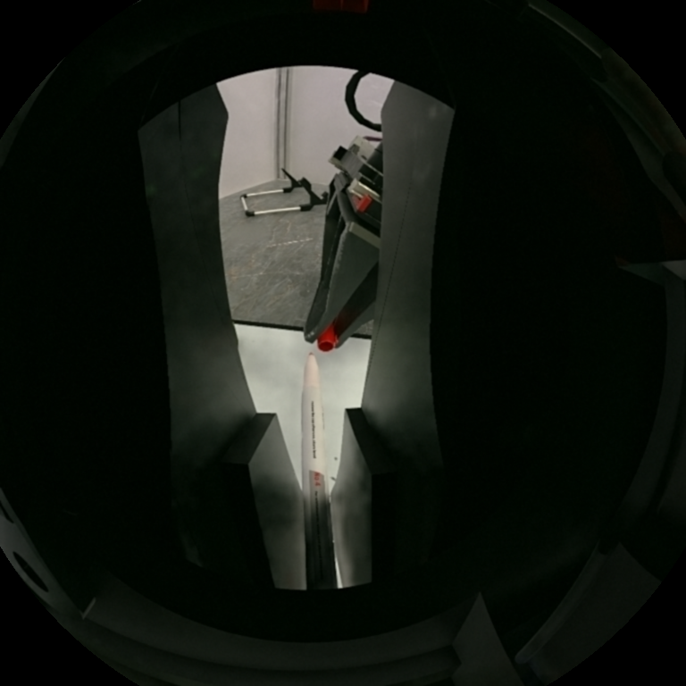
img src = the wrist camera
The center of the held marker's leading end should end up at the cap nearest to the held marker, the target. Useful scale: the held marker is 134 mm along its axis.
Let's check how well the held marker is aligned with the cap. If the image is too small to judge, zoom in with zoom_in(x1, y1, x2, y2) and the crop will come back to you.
zoom_in(270, 310, 370, 410)
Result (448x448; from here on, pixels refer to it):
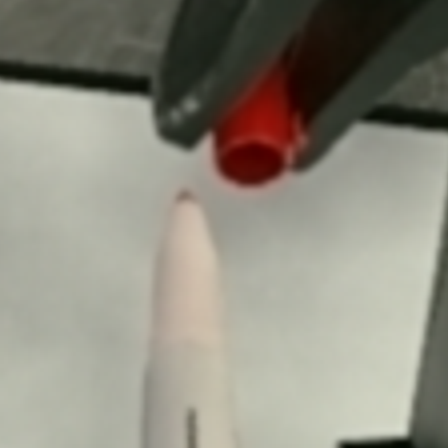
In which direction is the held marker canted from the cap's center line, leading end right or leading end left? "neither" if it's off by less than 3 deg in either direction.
neither
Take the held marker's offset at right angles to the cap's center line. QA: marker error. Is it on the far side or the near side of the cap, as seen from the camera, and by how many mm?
Near side, 2.8 mm
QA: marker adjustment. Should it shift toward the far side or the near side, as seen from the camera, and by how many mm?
Far side, 2.8 mm
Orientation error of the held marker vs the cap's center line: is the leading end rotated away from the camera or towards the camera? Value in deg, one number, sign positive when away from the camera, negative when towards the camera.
11.1
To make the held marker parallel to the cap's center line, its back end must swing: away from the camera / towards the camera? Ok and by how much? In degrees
Away, 11.1 deg
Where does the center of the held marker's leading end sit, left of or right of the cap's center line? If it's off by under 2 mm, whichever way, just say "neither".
Left
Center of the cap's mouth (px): [252, 163]
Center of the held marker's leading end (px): [185, 193]
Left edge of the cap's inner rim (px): [219, 164]
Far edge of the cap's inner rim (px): [252, 185]
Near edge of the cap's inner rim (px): [251, 141]
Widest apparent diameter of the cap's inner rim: 65 px
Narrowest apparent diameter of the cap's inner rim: 44 px
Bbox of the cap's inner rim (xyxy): [219, 141, 284, 185]
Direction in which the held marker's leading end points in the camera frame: [-0.10, -0.58, 0.81]
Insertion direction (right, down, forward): [-0.09, -0.72, 0.68]
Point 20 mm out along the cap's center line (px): [260, 280]
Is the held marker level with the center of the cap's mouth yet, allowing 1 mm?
No
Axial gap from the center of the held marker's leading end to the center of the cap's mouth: 0.0073 m
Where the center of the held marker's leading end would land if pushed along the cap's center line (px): [184, 152]
